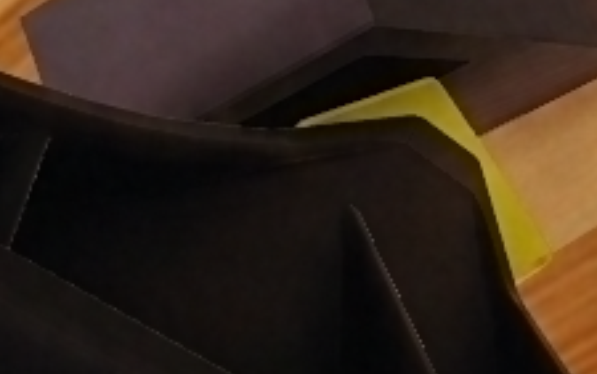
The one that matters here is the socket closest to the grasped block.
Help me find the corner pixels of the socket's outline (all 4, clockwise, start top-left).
[171, 160], [364, 55], [472, 60], [302, 149]

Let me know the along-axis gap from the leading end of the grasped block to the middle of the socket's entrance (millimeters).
4.2 mm

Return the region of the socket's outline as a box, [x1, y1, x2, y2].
[171, 55, 472, 160]

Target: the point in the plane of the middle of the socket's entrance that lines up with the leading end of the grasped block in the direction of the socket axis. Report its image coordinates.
[295, 121]

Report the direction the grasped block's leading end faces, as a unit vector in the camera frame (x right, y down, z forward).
[-0.54, -0.81, 0.23]

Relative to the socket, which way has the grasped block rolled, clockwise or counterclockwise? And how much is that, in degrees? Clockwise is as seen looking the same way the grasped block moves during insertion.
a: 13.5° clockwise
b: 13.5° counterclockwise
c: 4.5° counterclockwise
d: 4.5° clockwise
b

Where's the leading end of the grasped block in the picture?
[306, 150]

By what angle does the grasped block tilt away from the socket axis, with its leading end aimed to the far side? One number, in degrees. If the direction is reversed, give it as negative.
2.5

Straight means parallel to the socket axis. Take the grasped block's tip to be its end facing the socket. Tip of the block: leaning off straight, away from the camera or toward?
Away

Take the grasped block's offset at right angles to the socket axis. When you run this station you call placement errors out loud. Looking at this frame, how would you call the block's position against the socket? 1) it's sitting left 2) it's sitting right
1

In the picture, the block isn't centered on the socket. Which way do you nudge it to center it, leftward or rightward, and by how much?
Rightward, 4.9 mm

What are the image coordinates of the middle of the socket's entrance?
[329, 108]
